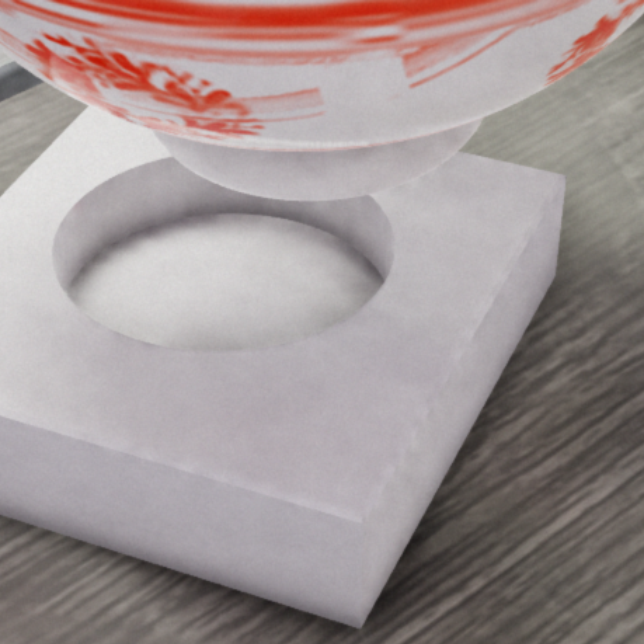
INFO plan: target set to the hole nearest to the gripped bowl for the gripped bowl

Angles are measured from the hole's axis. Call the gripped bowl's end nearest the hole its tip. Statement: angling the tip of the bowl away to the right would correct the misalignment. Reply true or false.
false
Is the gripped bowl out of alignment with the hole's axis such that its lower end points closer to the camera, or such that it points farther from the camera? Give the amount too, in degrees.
Farther, 5.1°
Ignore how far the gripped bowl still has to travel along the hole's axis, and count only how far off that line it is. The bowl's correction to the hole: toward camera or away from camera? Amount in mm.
Away from camera, 8.1 mm.
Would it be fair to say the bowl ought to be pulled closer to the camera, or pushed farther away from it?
pushed
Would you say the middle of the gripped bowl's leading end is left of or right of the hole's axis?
Right
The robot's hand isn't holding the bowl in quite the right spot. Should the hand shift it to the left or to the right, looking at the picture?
It should shift it to the left.
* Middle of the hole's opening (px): (223, 243)
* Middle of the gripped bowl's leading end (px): (315, 96)
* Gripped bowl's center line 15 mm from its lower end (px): (312, 5)
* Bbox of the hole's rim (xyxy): [52, 150, 394, 350]
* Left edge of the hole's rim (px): (52, 247)
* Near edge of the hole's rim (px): (222, 351)
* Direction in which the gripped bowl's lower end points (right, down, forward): [0.04, 0.68, 0.73]
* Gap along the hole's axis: 30.9 mm
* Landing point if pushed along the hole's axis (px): (315, 273)
